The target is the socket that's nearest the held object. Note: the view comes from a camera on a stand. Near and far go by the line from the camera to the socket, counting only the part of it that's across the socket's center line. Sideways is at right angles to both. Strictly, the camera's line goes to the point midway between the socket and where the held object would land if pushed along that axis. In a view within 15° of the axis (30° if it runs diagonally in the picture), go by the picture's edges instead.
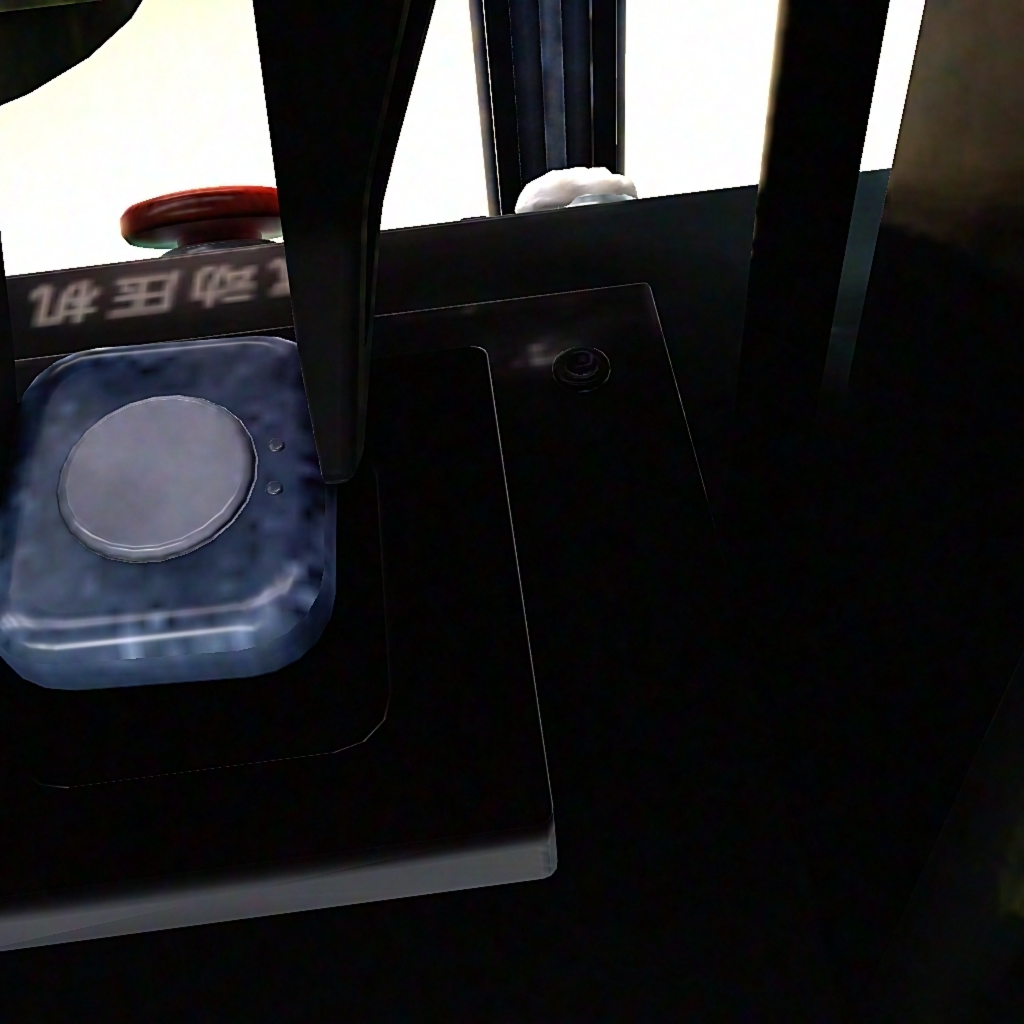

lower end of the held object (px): [180, 522]
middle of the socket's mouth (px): [203, 587]
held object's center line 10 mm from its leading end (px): [158, 477]
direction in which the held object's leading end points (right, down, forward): [0.05, 0.53, 0.85]
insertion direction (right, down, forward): [0.06, 0.62, 0.78]
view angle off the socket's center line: 38.8 degrees
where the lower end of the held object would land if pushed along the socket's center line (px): [202, 573]

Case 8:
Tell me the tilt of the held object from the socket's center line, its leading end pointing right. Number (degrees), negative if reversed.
2.0

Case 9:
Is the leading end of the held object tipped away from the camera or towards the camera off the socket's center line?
away

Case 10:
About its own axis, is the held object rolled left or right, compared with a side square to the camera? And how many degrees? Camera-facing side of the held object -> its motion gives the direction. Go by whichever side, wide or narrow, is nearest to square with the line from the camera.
left, 25.7 degrees

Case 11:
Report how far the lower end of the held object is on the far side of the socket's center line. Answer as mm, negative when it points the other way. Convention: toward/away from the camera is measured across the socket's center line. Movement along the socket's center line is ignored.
2.3

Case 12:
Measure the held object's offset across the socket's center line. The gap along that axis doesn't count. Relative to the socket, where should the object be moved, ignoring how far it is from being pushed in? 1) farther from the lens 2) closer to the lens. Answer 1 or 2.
2
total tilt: 6.4 degrees
